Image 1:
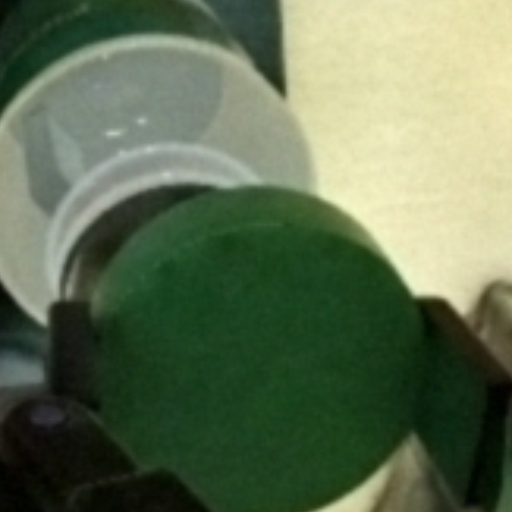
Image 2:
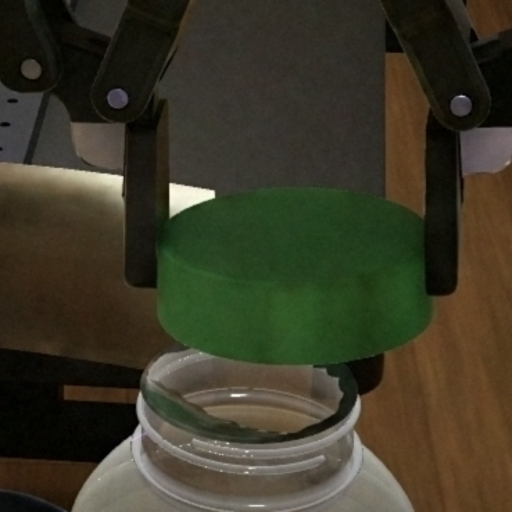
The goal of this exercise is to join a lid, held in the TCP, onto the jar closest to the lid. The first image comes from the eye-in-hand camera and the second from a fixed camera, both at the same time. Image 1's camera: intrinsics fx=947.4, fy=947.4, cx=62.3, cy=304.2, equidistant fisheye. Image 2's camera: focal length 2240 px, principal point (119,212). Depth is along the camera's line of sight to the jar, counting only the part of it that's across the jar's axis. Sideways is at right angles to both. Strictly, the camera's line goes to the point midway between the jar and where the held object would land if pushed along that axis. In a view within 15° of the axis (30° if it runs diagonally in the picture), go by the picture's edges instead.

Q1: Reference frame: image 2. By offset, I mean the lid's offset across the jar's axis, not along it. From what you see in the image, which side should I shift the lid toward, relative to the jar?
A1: The left
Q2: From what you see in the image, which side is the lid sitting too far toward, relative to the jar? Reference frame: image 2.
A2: The right
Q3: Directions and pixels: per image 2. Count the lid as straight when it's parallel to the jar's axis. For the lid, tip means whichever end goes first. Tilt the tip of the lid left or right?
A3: Left
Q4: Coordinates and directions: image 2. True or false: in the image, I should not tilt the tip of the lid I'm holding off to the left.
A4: False
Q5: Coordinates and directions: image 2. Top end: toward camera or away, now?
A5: away
